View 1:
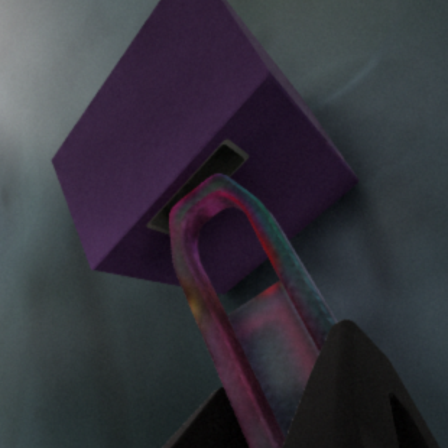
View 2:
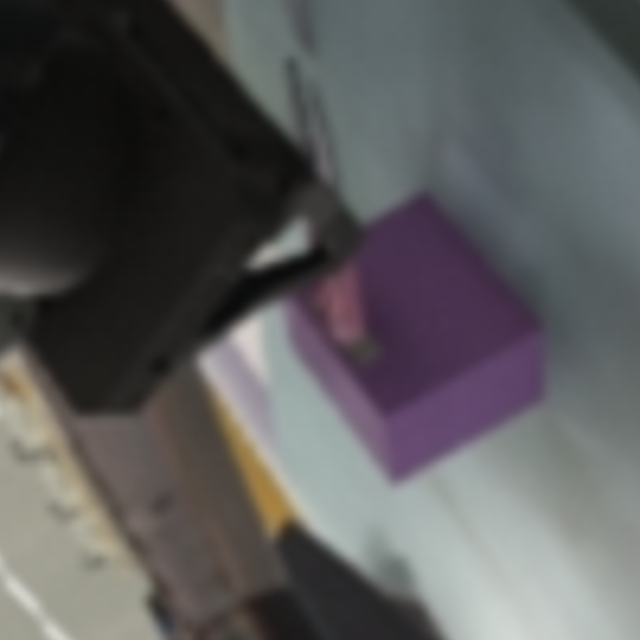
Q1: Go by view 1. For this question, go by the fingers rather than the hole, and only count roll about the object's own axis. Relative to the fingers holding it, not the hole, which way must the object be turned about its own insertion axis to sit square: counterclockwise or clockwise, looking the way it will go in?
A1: Counterclockwise
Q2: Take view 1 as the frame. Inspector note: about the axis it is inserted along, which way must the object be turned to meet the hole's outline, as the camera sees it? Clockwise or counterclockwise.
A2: counterclockwise
